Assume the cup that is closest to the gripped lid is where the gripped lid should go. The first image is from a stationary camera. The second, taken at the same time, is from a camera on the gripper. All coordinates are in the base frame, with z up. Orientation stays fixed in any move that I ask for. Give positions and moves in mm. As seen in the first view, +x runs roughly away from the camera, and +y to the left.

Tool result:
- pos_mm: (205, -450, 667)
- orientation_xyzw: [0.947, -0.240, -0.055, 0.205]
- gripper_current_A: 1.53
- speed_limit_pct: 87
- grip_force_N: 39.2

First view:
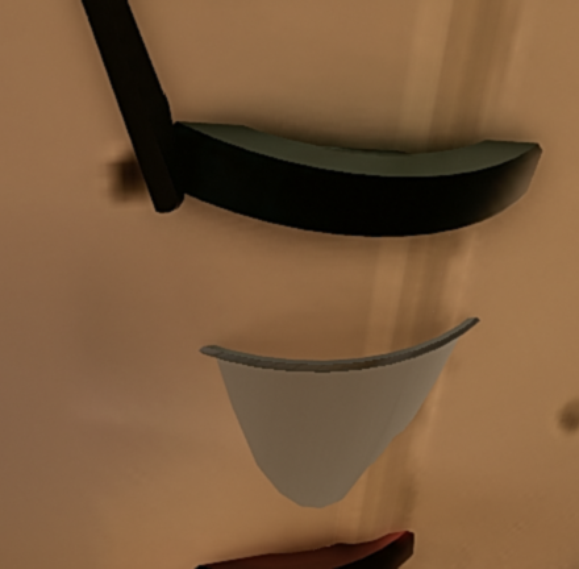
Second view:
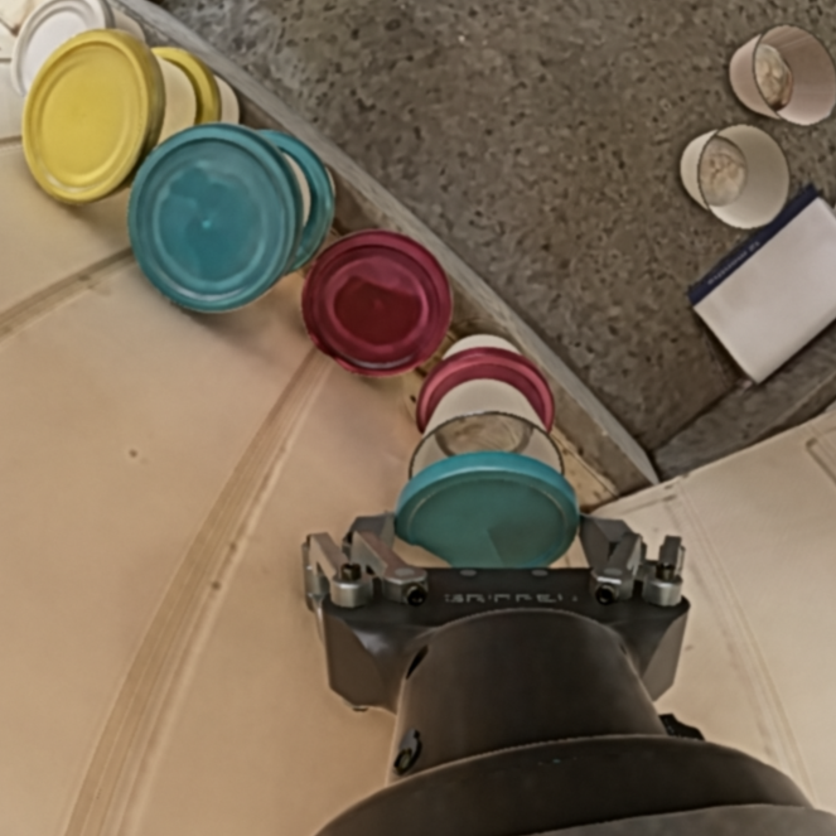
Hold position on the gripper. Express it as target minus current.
(0, 0, 0)
